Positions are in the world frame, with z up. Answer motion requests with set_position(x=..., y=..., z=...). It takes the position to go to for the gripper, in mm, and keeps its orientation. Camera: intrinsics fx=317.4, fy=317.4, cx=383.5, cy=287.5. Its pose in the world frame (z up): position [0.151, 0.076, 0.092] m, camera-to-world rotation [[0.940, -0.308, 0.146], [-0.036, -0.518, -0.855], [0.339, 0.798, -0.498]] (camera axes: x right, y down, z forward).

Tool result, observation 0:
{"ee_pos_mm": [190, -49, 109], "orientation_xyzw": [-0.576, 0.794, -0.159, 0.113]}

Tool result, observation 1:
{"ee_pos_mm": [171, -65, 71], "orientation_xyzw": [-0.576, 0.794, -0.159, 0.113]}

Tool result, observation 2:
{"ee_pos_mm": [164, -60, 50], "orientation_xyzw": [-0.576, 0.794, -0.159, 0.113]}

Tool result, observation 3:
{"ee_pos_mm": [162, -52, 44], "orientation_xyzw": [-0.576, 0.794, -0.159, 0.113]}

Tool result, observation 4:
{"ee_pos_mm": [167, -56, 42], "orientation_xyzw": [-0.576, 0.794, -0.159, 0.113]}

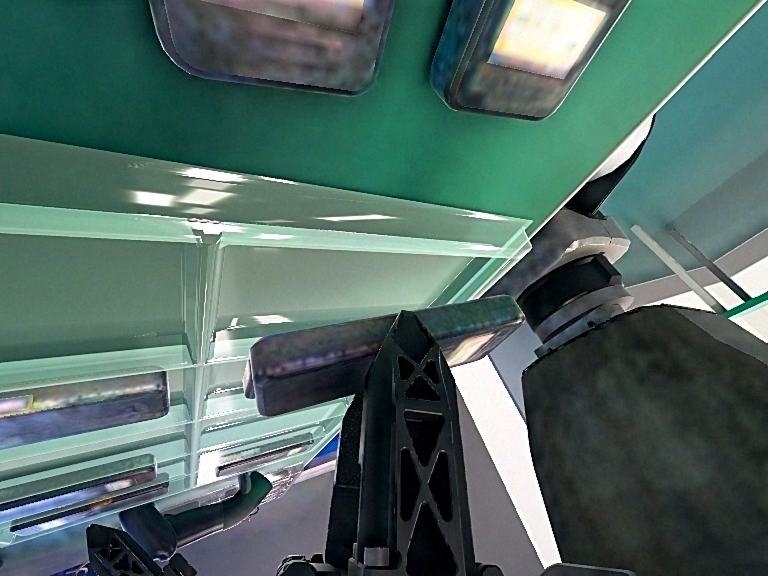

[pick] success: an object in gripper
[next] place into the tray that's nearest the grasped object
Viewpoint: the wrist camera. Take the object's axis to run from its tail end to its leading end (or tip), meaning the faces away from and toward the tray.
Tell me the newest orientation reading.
[-0.576, 0.794, -0.159, 0.113]
